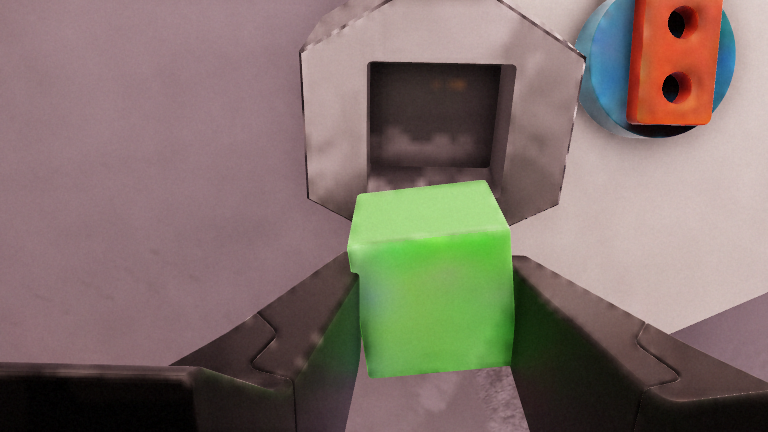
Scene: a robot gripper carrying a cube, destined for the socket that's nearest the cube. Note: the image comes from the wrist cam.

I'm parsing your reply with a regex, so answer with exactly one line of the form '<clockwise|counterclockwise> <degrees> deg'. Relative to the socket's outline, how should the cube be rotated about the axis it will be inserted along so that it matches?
clockwise 8.4 deg
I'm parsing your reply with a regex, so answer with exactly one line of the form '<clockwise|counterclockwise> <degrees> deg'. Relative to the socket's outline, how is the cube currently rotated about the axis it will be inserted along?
counterclockwise 8.4 deg
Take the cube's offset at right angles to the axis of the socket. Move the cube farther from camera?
No
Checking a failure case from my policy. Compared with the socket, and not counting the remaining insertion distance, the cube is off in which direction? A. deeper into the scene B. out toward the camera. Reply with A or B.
A
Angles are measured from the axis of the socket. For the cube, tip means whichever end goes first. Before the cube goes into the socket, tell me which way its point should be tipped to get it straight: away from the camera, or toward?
Toward
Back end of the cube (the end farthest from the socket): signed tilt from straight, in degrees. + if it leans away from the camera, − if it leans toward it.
-7.9°
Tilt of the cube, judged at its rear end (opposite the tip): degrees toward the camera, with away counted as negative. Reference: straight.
7.9°
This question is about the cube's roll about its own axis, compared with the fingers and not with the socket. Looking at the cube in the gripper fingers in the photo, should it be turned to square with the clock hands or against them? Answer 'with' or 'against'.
with
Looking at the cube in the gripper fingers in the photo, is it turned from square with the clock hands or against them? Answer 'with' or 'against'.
against
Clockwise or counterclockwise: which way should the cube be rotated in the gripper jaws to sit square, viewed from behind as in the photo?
Clockwise
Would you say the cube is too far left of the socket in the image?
Yes
